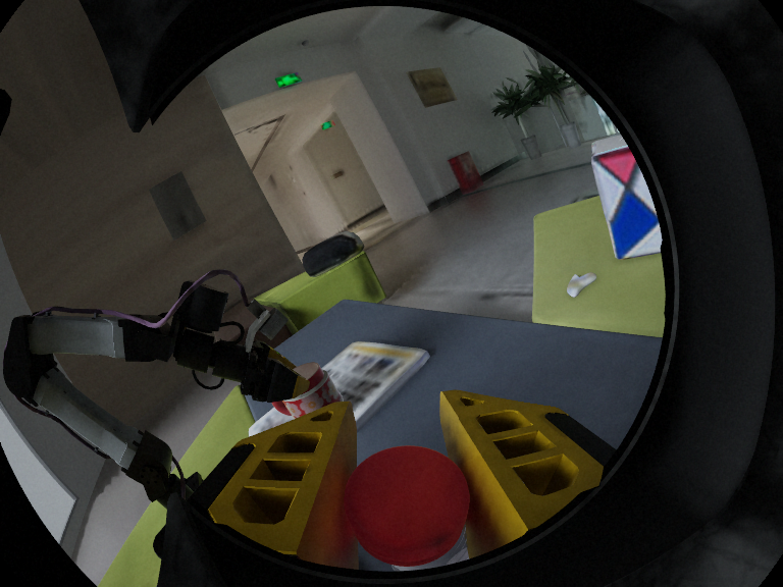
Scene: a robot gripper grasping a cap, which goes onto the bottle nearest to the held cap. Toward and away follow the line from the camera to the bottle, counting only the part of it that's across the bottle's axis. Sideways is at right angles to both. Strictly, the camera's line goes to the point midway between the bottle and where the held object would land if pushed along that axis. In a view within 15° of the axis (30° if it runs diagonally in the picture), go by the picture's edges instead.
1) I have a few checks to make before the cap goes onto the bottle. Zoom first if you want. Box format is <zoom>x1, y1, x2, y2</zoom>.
<zoom>320, 367, 540, 587</zoom>
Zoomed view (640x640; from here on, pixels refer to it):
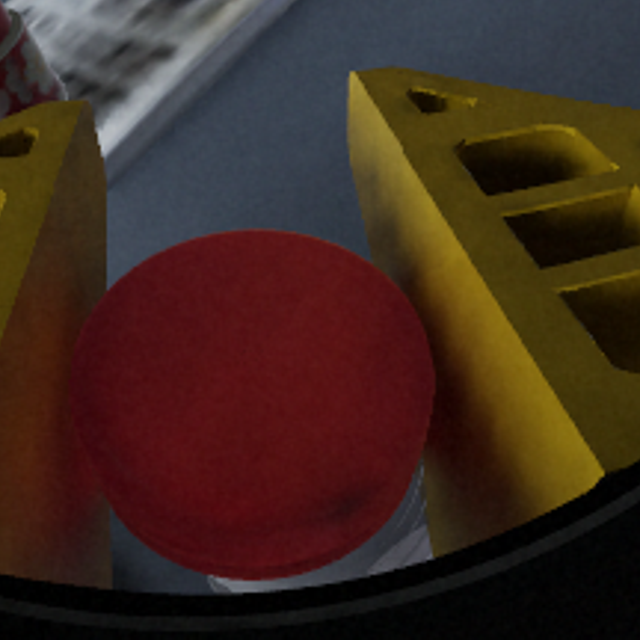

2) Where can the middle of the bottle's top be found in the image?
(286, 464)

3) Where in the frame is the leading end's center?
(256, 436)

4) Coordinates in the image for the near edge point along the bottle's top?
(373, 544)

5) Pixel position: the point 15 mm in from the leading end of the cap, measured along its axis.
(250, 368)

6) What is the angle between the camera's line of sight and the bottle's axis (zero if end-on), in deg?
35°

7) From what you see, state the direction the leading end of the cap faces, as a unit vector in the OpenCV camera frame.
[0.07, 0.89, 0.44]

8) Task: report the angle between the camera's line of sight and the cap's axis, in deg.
24°

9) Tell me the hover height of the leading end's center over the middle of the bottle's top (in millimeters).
7.1 mm

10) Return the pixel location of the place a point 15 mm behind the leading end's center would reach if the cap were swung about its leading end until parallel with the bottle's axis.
(183, 363)

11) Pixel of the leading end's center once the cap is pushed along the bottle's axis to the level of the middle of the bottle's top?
(285, 464)

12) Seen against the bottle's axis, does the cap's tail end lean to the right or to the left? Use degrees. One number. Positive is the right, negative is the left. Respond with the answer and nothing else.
+15

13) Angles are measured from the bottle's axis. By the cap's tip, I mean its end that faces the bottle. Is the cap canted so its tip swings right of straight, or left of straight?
Left

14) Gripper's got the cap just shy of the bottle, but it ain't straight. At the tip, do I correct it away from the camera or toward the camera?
Toward

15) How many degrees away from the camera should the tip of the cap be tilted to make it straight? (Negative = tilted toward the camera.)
-18°
